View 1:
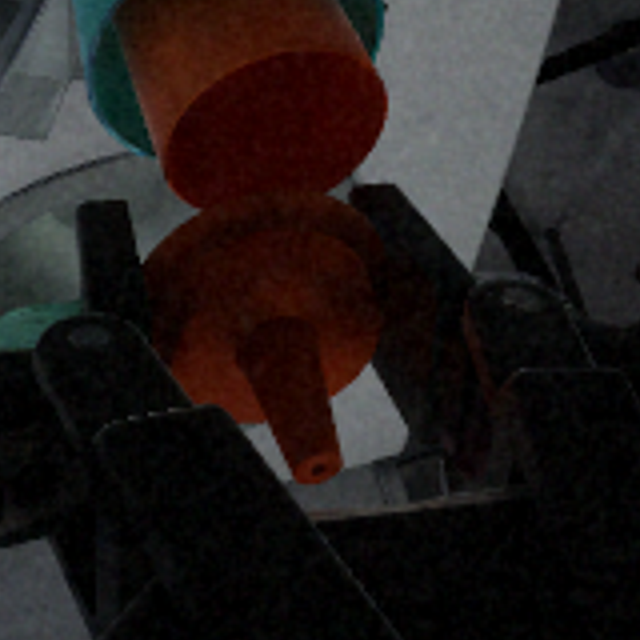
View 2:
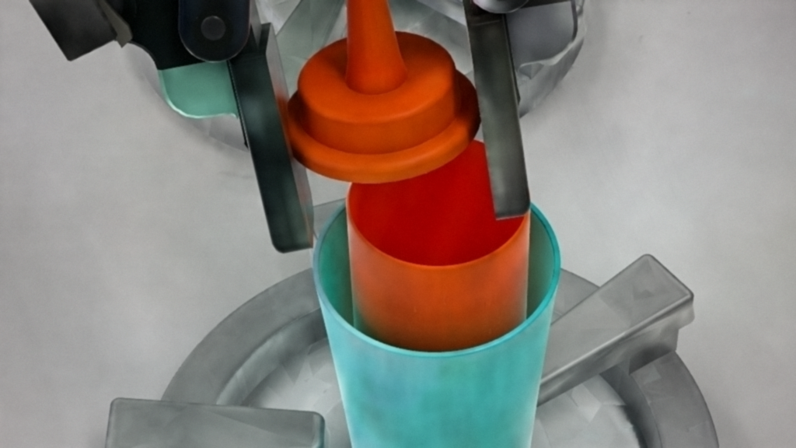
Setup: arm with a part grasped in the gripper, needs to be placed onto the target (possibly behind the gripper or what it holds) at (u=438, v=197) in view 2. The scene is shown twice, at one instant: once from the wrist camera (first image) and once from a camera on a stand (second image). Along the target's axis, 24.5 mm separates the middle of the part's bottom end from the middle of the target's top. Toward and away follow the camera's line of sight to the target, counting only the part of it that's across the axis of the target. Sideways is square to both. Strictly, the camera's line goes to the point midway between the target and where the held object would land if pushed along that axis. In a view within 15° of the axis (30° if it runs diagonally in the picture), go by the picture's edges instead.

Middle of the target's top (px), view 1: (278, 139)
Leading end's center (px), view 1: (257, 294)
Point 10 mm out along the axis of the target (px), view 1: (298, 189)
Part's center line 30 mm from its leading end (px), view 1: (318, 470)
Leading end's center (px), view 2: (382, 123)
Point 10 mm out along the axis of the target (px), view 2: (436, 161)
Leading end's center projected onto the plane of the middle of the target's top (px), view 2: (388, 214)
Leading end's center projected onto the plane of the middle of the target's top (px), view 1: (211, 163)

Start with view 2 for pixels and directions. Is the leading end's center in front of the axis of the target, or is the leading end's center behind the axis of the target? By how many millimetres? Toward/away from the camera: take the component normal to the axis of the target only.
In front, 3.7 mm

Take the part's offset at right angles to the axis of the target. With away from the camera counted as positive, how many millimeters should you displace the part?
3.7 mm

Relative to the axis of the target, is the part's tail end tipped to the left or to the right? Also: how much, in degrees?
Left, 3.1°

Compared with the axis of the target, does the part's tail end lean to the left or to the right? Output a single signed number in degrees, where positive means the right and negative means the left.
-3.1

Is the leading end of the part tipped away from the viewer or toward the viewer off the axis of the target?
Toward
